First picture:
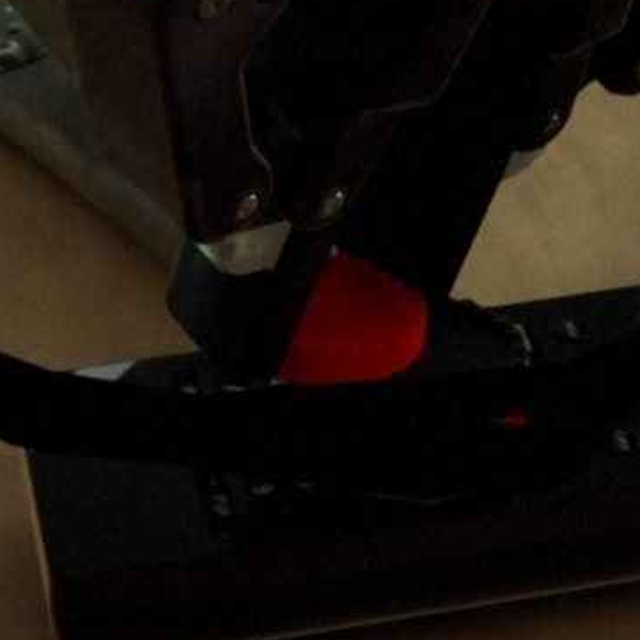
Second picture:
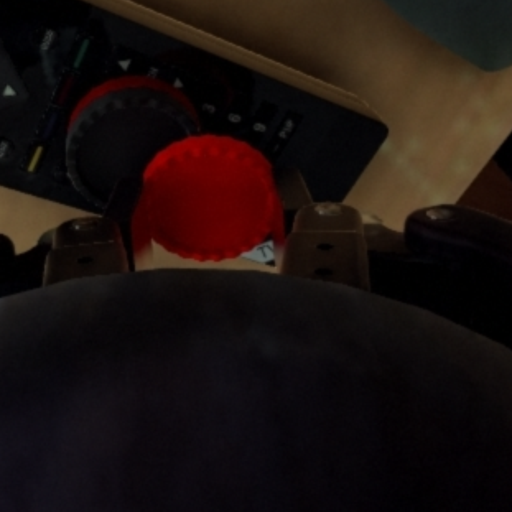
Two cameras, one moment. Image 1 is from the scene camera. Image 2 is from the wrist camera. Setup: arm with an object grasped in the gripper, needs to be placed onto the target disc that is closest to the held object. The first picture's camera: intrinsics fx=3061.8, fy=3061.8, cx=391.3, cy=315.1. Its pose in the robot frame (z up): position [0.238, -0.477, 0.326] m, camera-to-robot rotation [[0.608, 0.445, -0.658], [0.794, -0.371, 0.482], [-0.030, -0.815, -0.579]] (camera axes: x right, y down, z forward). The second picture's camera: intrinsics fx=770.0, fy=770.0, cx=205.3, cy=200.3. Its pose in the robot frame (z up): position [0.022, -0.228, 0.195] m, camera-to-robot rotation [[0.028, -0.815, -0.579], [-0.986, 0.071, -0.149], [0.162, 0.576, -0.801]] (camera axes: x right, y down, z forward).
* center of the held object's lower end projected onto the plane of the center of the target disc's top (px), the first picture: (320, 375)
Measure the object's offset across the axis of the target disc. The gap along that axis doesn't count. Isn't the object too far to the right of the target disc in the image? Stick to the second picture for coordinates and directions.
Yes
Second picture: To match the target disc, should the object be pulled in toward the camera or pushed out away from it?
Pulled in
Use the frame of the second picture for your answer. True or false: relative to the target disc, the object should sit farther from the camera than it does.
False
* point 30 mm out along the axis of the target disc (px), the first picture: (420, 194)
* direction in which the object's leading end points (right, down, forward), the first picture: [-0.07, 0.87, 0.49]
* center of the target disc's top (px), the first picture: (425, 351)
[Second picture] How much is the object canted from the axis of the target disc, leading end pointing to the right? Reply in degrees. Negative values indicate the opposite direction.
8
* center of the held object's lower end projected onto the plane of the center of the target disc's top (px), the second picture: (203, 174)
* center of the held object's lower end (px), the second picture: (209, 192)
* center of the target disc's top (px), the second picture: (136, 159)
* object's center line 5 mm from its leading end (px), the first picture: (320, 307)
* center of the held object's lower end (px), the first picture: (318, 335)
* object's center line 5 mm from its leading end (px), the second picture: (209, 205)
